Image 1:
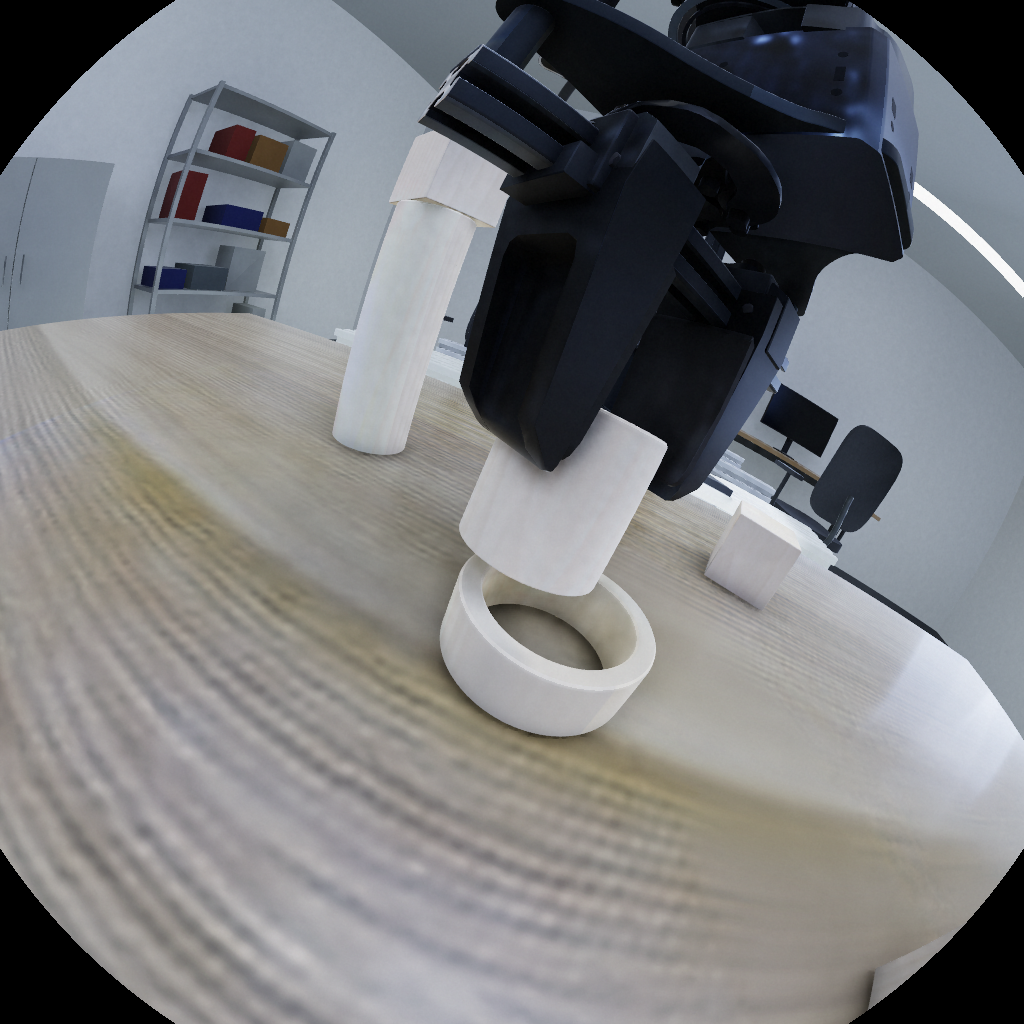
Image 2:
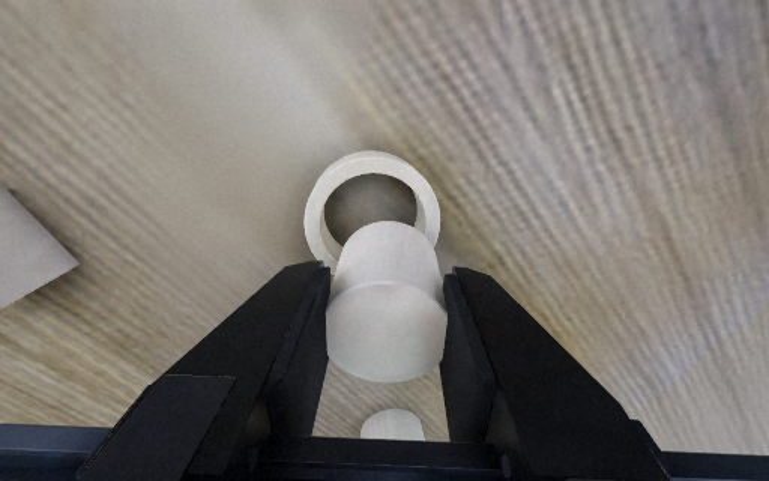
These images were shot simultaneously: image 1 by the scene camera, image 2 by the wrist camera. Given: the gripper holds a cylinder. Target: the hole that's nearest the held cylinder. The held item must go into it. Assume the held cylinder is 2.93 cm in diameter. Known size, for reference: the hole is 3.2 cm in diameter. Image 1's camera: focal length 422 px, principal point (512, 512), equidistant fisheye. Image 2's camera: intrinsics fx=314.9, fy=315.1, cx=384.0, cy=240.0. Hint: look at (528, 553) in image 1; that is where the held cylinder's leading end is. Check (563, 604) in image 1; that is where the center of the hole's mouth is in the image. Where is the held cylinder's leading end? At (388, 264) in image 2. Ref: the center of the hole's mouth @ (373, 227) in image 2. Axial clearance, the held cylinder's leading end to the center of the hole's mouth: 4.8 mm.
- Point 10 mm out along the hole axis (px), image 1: (585, 563)
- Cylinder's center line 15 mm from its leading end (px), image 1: (560, 485)
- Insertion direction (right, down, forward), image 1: [-0.34, 0.85, 0.41]
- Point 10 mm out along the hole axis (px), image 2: (376, 239)
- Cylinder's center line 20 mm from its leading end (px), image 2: (386, 306)
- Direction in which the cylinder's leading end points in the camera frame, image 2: [0.03, -0.45, 0.89]
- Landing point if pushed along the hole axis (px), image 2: (386, 258)
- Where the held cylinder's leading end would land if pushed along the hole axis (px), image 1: (519, 571)
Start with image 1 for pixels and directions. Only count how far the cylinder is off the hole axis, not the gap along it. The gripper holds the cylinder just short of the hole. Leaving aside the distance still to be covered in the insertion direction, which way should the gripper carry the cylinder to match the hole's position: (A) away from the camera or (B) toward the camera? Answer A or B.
B
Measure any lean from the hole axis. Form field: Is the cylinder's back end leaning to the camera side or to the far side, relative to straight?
The back end leans 8.3° to the far side.
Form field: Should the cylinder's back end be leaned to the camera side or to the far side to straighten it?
The back end should be leaned 8.3° to the camera side.
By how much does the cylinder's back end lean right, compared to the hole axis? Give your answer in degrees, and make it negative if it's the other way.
1.5
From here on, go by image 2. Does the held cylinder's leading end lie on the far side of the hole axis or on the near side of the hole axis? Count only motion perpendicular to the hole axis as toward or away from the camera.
Far side
